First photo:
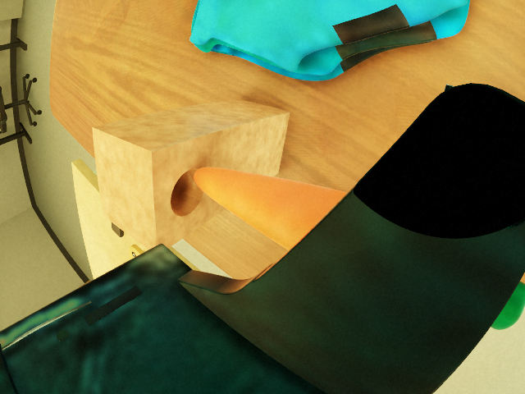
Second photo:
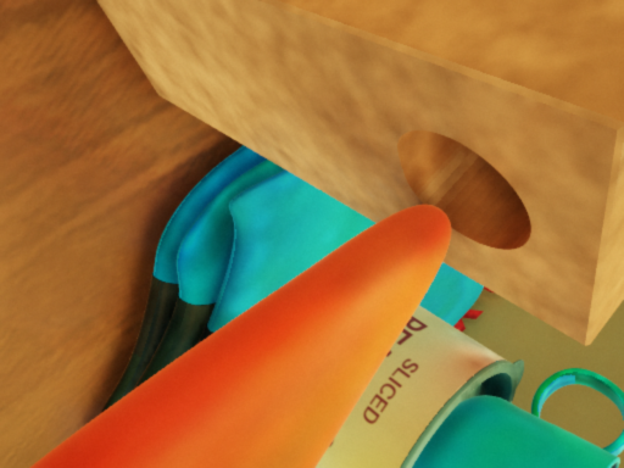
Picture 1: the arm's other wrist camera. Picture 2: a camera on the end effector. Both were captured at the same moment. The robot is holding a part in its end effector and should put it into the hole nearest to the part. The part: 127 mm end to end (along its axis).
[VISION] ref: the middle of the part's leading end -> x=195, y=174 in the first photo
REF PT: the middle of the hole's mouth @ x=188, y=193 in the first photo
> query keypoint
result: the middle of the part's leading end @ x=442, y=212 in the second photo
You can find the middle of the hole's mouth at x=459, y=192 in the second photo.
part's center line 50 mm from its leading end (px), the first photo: x=325, y=227
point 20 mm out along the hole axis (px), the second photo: x=348, y=316
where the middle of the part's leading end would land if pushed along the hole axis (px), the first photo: x=195, y=174
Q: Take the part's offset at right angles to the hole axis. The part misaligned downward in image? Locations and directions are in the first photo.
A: No
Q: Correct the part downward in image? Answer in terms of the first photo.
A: Yes
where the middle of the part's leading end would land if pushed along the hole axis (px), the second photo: x=442, y=212
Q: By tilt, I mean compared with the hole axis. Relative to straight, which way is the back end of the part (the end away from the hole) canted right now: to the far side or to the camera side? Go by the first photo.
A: Far side
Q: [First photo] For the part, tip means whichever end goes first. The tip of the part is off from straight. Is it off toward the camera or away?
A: toward
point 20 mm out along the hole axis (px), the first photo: x=232, y=213
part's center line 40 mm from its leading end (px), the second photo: x=212, y=444
